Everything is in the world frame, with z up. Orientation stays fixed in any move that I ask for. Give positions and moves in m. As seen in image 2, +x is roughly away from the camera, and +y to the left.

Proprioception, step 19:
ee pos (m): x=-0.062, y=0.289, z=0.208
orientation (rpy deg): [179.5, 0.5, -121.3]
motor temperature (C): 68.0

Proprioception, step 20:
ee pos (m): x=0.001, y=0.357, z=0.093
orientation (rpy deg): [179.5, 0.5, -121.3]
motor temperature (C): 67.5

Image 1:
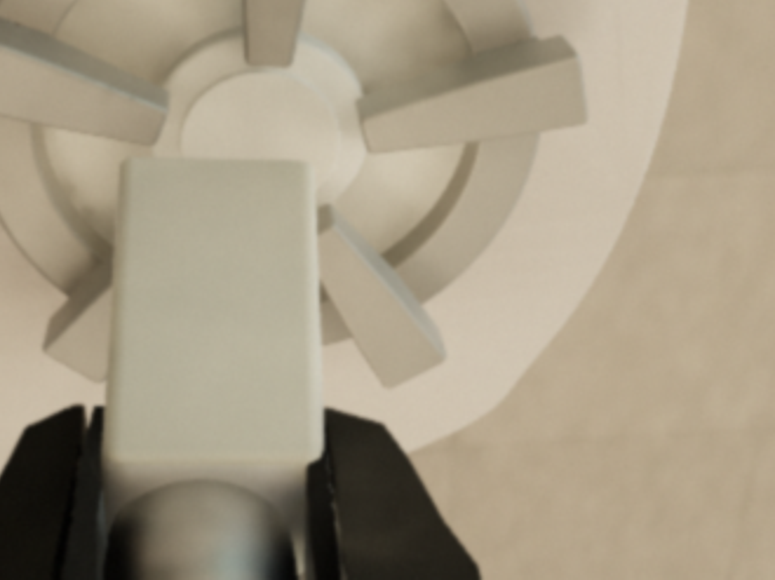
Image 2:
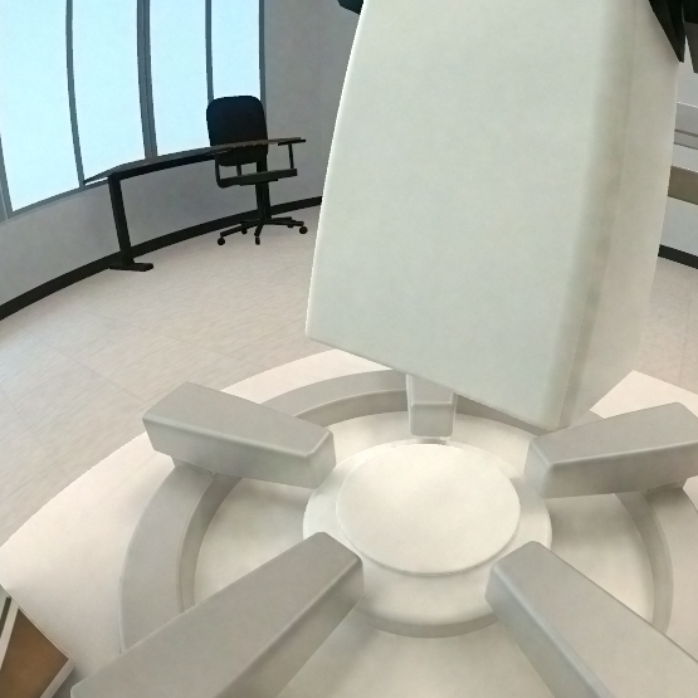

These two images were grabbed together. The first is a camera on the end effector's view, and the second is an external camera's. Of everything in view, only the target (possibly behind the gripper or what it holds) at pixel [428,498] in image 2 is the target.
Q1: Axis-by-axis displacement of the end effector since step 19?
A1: x=0.063, y=0.068, z=-0.115
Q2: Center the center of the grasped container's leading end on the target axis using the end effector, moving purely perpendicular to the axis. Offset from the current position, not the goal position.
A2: x=0.008, y=0.007, z=0.000
